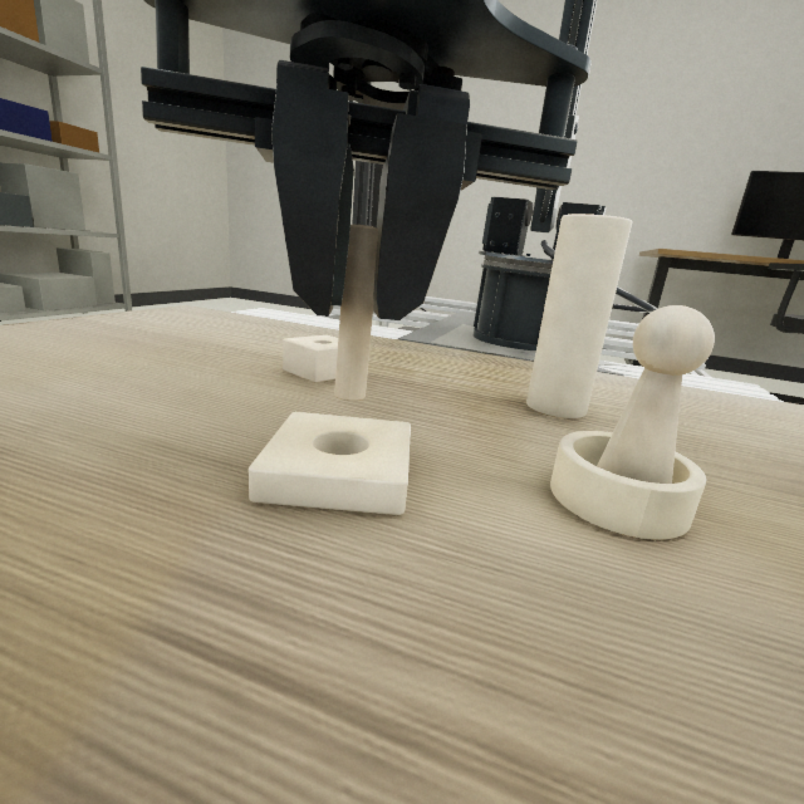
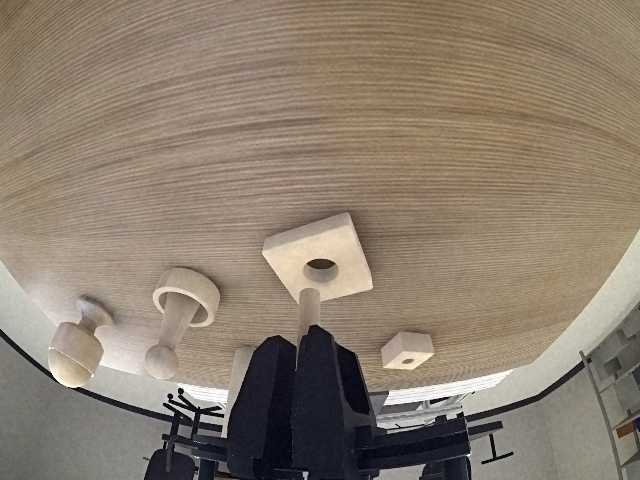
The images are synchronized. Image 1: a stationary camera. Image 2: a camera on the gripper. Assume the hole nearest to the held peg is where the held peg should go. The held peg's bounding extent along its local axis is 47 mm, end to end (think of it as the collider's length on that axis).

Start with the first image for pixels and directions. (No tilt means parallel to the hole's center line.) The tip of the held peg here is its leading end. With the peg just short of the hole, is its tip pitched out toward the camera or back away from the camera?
Out toward the camera
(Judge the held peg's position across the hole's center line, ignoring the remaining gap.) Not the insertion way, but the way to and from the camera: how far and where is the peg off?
7 mm too close to the camera
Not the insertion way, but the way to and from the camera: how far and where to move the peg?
7 mm farther from the camera
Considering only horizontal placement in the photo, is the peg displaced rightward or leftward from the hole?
It's displaced rightward.
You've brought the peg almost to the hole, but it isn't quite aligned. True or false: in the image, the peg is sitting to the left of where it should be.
False
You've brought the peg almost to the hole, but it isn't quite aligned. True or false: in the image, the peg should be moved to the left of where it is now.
True
